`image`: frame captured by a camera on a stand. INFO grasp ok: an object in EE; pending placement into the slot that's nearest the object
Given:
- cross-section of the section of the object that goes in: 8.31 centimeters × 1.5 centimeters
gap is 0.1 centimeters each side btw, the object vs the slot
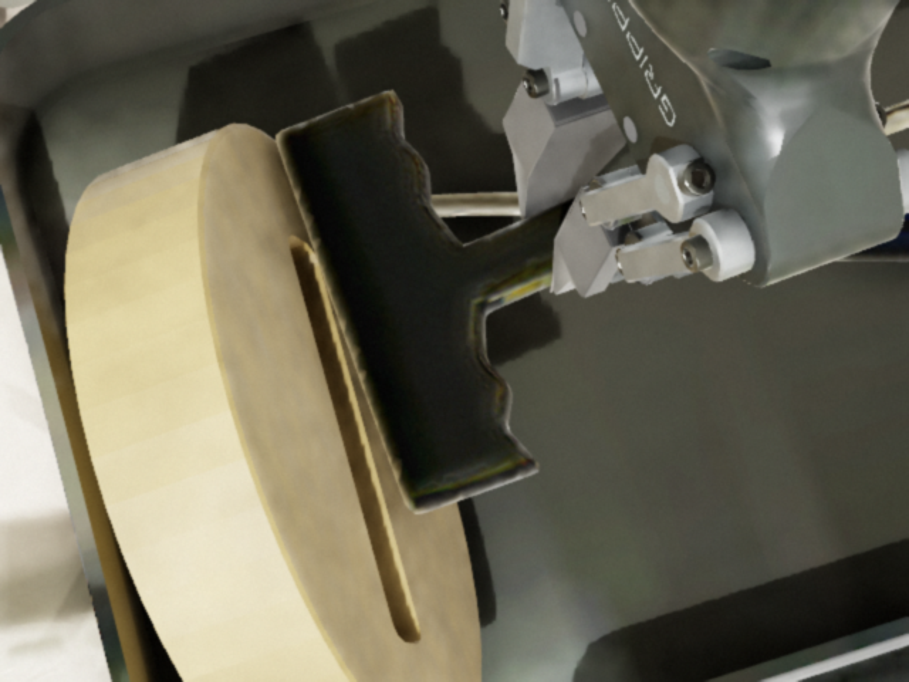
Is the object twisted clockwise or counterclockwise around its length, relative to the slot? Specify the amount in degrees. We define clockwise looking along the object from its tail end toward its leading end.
Counterclockwise, 1°
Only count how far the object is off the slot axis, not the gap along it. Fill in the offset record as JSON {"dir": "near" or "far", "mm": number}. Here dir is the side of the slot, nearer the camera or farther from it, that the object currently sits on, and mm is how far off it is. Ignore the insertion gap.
{"dir": "far", "mm": 5.7}
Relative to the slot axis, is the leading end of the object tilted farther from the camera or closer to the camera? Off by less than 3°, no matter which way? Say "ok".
Closer
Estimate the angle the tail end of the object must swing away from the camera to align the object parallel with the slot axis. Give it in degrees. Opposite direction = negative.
-9
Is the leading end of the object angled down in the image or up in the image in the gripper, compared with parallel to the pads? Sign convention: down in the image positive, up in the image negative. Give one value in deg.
-3
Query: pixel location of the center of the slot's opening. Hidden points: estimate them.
(354, 436)
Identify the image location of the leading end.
(341, 323)
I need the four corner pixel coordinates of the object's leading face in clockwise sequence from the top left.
(268, 130), (283, 148), (415, 518), (404, 510)
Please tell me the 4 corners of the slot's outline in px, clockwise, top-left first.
(284, 230), (314, 247), (424, 645), (397, 640)
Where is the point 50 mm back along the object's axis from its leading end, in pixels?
(574, 231)
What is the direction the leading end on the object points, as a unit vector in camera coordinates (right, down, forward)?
[-0.93, 0.36, 0.07]
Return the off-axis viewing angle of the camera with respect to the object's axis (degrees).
83°
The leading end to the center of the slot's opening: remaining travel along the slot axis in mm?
3.8 mm
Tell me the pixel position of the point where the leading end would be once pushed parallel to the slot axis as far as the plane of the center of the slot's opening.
(324, 329)
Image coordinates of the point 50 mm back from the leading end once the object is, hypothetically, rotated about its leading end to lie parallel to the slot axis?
(573, 238)
